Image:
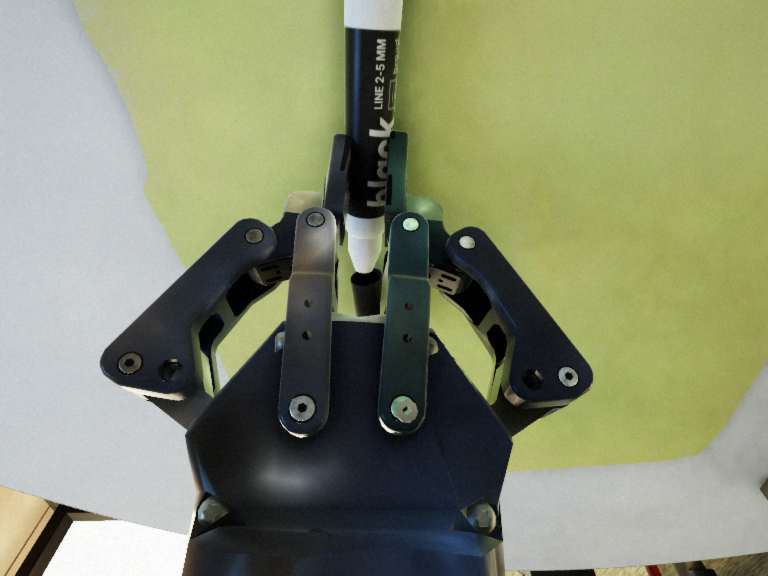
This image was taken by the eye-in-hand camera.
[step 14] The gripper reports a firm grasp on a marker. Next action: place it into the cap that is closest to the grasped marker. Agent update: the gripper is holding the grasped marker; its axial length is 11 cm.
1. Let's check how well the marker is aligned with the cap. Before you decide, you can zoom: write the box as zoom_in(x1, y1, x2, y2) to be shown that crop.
zoom_in(280, 150, 450, 320)
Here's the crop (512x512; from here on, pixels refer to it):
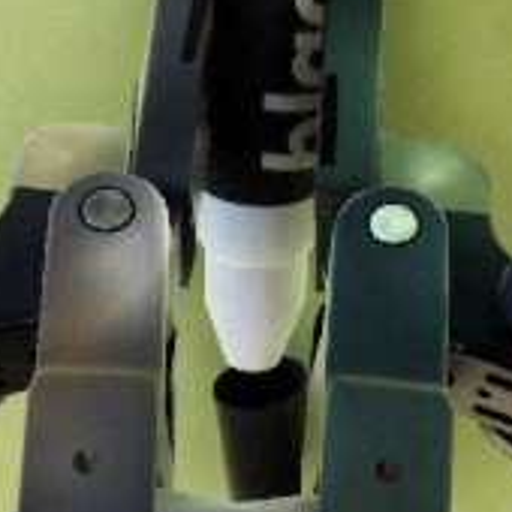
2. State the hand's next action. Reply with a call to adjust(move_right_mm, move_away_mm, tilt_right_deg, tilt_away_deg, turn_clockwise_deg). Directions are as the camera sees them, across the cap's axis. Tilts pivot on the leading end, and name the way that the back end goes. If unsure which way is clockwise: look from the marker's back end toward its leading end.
adjust(0.2, 2.1, -13, 3, 0)
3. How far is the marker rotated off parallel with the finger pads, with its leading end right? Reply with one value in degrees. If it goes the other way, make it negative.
+1
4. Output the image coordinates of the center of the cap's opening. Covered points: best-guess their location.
(260, 382)
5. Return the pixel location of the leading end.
(252, 356)
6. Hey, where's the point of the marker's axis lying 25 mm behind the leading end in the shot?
(258, 203)
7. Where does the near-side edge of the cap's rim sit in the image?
(266, 408)
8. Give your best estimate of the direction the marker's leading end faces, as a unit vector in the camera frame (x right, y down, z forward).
[-0.06, 0.82, 0.57]
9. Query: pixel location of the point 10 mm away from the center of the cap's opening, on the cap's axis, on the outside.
(247, 326)
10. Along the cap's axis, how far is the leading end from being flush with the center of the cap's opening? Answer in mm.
6.0 mm
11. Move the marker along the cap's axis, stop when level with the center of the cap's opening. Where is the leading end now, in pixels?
(260, 390)
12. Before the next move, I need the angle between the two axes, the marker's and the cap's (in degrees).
13
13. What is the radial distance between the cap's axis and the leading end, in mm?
2.1
